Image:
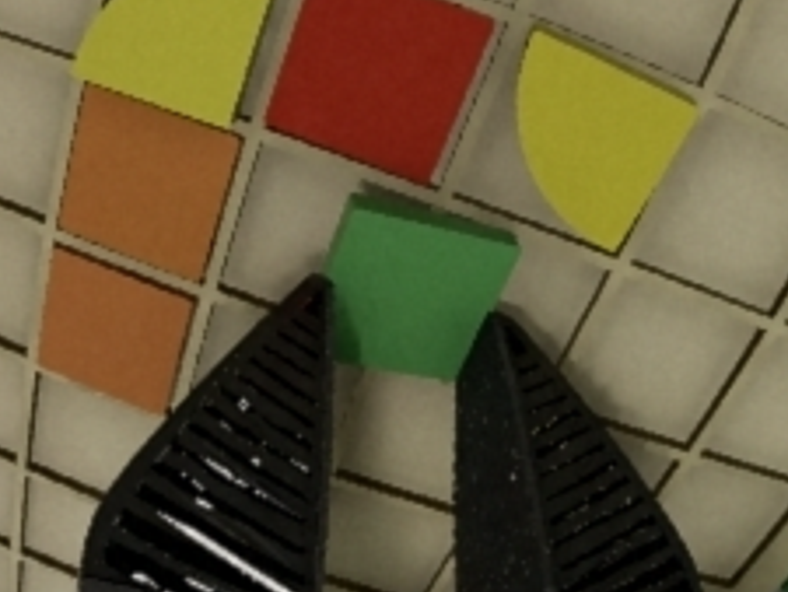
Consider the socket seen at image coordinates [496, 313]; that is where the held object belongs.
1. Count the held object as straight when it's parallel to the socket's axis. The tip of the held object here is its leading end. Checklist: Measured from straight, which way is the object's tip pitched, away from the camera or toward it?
The tip is pitched 7.4° toward the camera.
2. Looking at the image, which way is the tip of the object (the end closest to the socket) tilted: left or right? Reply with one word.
left
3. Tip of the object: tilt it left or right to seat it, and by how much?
Right by 15.2°
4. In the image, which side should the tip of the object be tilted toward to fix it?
Right
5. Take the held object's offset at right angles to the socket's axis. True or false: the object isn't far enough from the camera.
True
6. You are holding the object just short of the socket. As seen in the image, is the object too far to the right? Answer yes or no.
No
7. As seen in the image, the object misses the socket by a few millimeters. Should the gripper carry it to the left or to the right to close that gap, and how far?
To the right, 14.8 mm
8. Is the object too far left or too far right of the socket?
left
